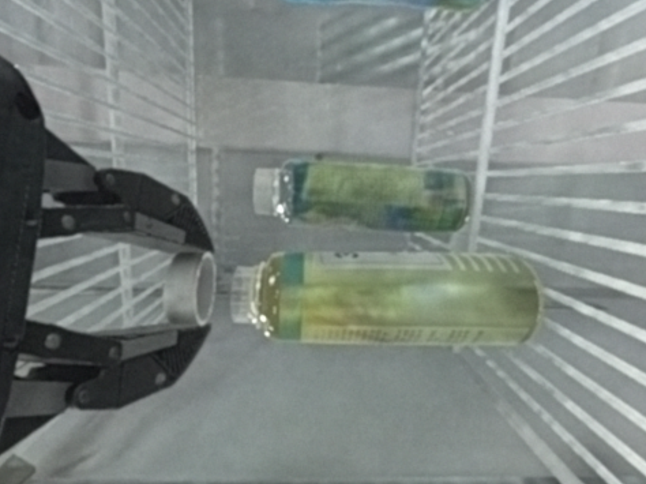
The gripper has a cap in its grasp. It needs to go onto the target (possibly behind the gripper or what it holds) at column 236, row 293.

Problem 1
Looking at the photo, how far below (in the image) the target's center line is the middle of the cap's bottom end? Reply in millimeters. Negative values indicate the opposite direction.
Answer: -3

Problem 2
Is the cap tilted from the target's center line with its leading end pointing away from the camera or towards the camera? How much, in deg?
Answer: 1° away

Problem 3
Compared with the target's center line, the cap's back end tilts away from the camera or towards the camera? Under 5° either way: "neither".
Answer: neither

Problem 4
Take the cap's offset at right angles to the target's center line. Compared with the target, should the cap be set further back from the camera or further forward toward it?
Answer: Further back

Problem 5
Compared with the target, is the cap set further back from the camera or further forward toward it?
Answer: Further forward

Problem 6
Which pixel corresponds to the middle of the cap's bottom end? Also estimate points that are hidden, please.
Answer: (206, 288)

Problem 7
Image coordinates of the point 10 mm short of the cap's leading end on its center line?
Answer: (187, 287)

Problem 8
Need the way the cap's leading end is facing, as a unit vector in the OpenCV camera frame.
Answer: [1.00, 0.04, 0.08]

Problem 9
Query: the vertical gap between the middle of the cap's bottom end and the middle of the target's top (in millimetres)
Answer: 13

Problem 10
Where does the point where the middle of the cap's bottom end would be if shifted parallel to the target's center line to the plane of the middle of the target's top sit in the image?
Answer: (229, 288)

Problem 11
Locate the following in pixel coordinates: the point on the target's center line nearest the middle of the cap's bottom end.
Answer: (215, 293)

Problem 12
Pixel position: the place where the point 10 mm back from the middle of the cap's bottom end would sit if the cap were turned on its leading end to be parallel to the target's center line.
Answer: (187, 287)
